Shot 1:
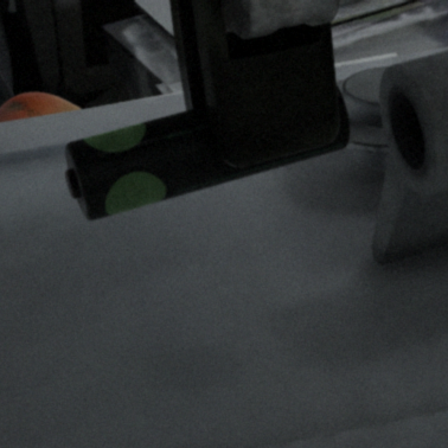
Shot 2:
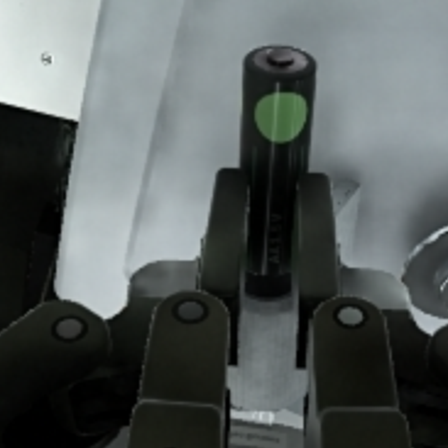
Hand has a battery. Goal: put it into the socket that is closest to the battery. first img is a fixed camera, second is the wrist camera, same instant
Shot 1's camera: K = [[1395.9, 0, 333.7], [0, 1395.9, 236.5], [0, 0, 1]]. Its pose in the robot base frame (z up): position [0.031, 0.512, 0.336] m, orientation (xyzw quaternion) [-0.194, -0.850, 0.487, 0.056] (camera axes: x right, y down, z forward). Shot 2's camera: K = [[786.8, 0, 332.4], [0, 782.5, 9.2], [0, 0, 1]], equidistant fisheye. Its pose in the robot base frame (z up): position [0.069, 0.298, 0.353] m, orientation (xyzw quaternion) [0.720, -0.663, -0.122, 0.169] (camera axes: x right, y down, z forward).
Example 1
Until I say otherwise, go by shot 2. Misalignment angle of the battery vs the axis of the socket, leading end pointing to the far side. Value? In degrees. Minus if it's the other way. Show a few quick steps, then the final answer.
Leading end at (268, 256)
50 mm back along its center line: (280, 57)
If it were straight, that would be at (281, 57)
The difference has a component of 0.3 px to the far side
At about 2.43 px/mm, that's 0.3 / 2.43 = 0.1 mm
Its back end leans asin(0.1 / 50) = 0° that way
So: 0
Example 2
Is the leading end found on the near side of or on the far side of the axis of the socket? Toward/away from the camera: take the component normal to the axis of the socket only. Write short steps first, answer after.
Shot 2: leading end at (268, 256), socket at (266, 276)
Shot 1: leading end at (336, 110), socket at (407, 131)
Let g be the gap along the axis, d the offset away from shot 2's camera, and s the offset to the right in shot 2
s ≈ 0.2 mm
In shot 2 it looks 4.4 mm out along the axis: 0.73 g + 0.69 d = 4.4
In shot 1 it looks -7.1 mm across the axis (down is positive): 0.86 d - 0.51 s = -7.1
Solving: g = 13.7 mm, d = -8.1 mm
So: Near side
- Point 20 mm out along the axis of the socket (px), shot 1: (309, 158)
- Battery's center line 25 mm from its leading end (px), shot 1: (208, 146)
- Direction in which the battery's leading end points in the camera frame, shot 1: [0.92, -0.28, 0.29]
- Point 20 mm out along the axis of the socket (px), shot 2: (270, 212)
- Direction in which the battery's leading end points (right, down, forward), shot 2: [-0.09, 0.91, 0.40]
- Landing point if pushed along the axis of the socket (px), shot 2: (265, 299)
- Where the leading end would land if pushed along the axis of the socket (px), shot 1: (404, 92)
